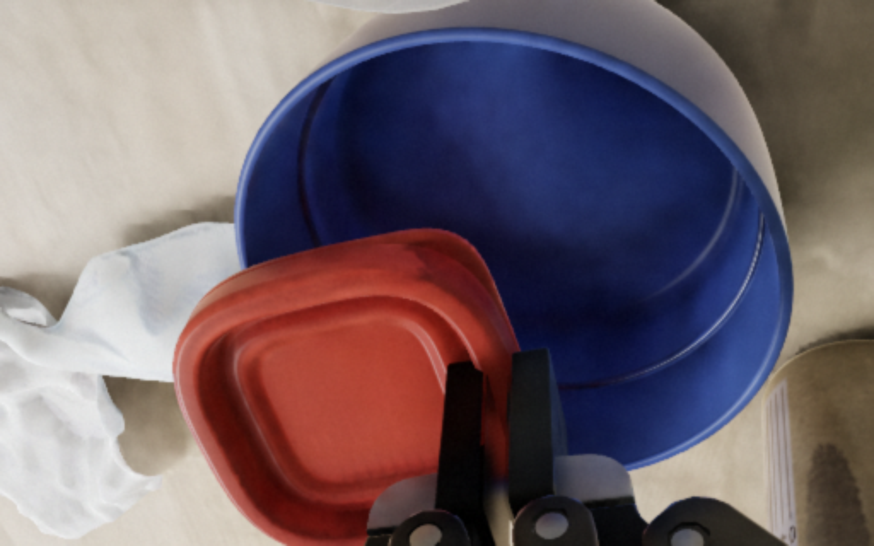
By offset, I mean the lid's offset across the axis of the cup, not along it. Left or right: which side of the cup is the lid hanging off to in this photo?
left
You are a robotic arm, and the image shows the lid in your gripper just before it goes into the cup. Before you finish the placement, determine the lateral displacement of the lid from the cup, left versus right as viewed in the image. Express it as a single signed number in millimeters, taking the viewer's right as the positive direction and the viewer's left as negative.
-16.4 mm
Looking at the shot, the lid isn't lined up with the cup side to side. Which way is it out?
Left
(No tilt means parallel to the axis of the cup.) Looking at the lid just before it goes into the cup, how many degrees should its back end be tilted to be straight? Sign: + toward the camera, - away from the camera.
-13°
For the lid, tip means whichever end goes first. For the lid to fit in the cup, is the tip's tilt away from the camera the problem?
Yes
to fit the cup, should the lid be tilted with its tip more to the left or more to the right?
right
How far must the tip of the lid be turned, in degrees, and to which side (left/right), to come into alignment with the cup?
5 degrees, right
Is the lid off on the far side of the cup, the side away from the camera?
Yes
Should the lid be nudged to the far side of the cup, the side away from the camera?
No
